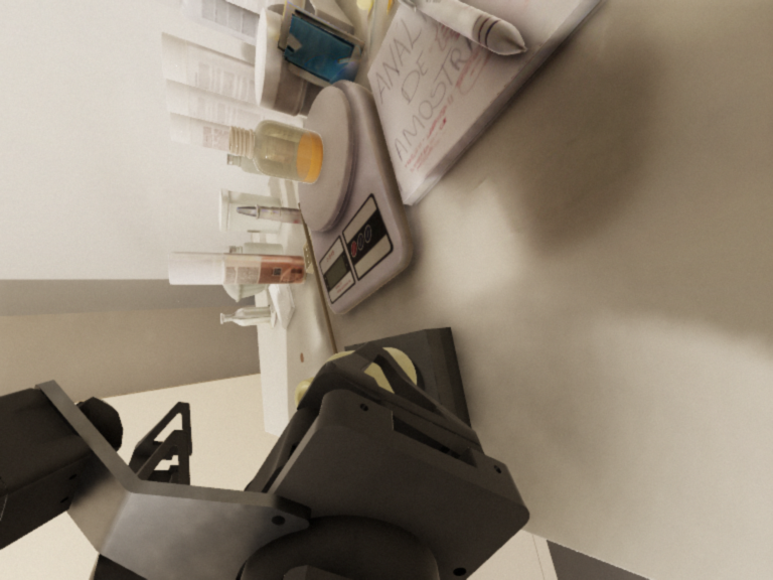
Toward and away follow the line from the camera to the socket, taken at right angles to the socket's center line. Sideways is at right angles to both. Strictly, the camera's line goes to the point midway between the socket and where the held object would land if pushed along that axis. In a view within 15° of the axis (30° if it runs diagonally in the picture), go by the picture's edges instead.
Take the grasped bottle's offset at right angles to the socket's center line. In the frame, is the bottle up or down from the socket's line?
It's up from the line in the frame.

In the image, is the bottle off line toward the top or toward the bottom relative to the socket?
Toward the top
